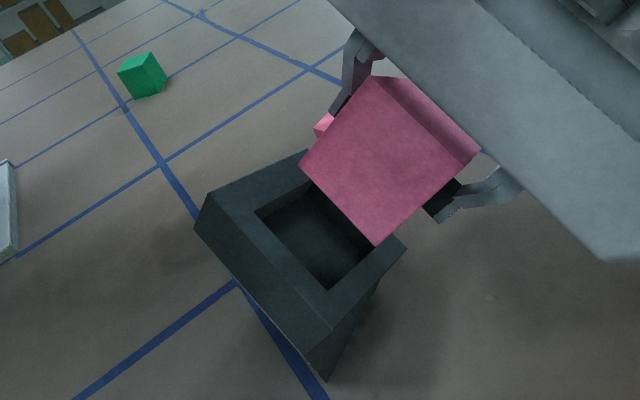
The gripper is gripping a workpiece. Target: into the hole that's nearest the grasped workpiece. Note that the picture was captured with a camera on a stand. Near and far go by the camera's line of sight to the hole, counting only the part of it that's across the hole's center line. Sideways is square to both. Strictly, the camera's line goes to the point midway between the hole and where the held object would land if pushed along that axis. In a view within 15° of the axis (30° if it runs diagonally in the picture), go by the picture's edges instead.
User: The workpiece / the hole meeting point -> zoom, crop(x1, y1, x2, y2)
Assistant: crop(220, 50, 540, 370)
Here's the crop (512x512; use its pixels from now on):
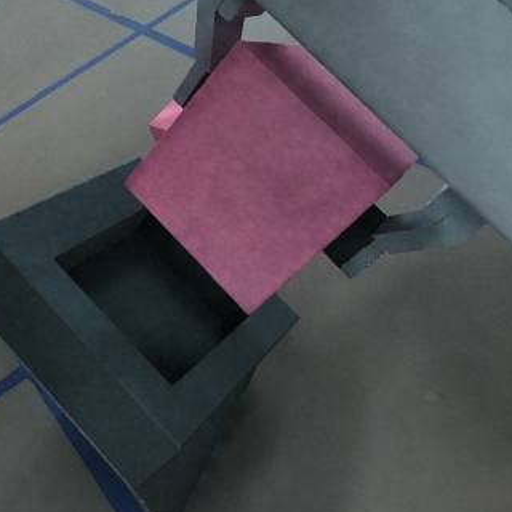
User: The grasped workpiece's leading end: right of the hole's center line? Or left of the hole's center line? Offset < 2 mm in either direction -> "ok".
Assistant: right
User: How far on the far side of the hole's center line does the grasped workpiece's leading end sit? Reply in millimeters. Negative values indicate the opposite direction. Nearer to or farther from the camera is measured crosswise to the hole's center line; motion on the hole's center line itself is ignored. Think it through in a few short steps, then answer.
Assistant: Leading end at (220, 229), hole at (163, 284)
Gap along the axis ≈ 34.5 mm
Pushed straight in, it lands at (175, 283)
Its miss has a component of 8.2 px away from the camera
Scale that way ≈ 1.8 px/mm
Offset = 8.2 / 1.8 = 4.6 mm
Answer: 4.6
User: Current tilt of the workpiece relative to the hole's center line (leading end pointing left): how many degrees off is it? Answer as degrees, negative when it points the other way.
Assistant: 3
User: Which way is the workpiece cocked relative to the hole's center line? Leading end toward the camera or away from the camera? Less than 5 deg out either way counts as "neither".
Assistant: toward
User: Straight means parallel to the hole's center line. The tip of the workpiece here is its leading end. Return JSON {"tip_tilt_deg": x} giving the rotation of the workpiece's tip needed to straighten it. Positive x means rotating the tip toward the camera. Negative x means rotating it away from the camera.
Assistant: {"tip_tilt_deg": -12}
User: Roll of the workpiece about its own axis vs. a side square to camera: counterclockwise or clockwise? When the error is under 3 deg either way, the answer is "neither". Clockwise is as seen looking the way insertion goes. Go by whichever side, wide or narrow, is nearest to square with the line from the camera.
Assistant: clockwise
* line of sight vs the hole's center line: 46 deg
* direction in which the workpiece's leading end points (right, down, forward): [-0.57, 0.65, 0.50]
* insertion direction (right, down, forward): [-0.45, 0.60, 0.66]
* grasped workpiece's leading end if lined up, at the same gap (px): (207, 229)
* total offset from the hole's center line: 5.7 mm
